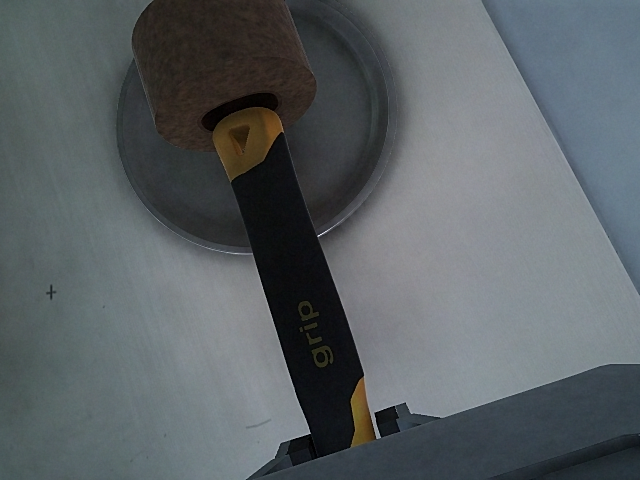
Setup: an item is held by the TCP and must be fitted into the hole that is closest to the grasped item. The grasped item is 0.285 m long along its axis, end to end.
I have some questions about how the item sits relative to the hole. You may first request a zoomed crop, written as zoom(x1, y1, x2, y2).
zoom(50, 70, 420, 440)
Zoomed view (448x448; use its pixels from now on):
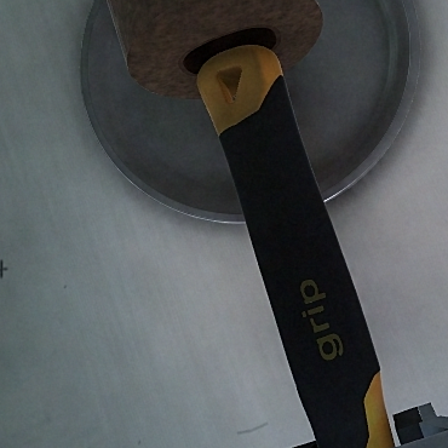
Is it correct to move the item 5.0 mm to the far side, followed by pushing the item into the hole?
Not yet. That move goes the wrong way. Swing the item's back end 7° to the far side, pivoting on its leading end. Move the item 5.0 mm to the near side. Then guide it straight in.
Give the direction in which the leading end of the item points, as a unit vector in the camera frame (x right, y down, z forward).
[-0.31, -0.92, 0.25]
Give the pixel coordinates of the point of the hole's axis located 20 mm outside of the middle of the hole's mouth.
(245, 94)
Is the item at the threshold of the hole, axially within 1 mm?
yes
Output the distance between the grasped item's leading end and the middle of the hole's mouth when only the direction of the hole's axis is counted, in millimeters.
0.8 mm
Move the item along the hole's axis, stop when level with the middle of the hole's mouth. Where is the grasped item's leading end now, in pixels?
(233, 57)
